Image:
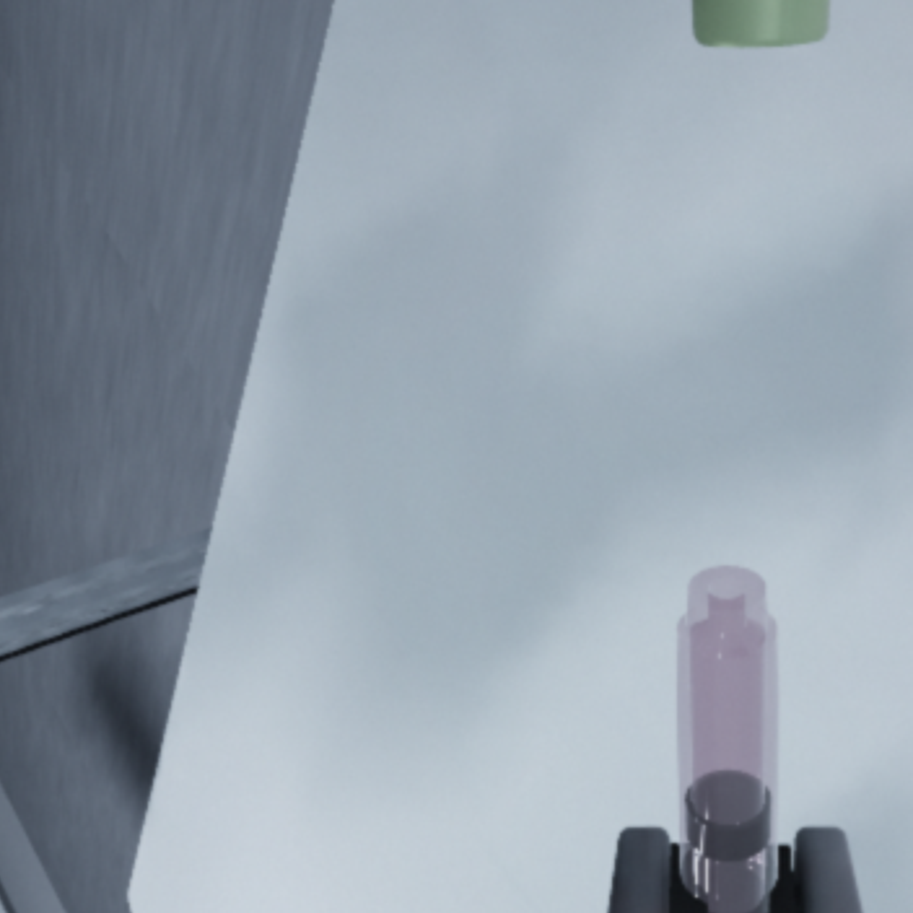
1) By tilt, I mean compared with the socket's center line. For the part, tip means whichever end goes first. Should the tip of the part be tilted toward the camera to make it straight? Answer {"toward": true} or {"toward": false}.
{"toward": false}
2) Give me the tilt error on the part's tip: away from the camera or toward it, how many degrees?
Toward the camera, 6°
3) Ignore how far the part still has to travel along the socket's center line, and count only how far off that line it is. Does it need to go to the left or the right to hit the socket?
right
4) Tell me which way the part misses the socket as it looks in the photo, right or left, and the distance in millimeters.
Left, 2.5 millimeters
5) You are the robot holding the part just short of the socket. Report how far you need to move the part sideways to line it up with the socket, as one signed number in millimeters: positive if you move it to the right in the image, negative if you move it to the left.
+2.5 mm
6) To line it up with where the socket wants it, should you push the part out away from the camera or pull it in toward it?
Push out
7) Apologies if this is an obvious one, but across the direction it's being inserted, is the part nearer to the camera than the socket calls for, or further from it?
nearer
